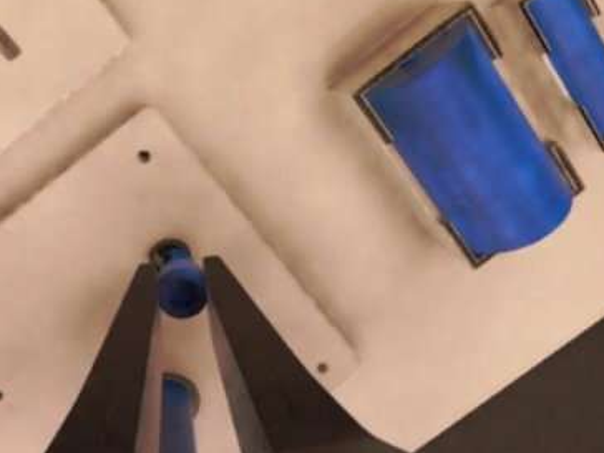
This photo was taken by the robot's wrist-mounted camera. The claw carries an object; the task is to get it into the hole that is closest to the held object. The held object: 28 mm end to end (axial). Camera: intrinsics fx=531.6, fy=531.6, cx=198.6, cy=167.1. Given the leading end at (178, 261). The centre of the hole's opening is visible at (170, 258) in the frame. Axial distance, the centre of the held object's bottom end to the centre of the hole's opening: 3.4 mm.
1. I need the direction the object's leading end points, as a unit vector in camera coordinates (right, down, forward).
[-0.08, -0.10, 0.99]

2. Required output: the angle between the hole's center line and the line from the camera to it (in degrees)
23

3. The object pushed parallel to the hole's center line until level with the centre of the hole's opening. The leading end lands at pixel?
(177, 256)

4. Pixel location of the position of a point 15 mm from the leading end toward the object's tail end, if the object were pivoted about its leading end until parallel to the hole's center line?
(181, 284)

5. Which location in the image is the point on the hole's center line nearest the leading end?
(170, 262)

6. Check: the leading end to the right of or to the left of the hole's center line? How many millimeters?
2.3 mm right

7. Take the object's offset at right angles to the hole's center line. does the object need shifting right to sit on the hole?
no

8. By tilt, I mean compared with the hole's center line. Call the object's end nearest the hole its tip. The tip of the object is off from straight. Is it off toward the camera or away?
away

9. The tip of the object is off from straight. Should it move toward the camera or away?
toward

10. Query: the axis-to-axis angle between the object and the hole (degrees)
8
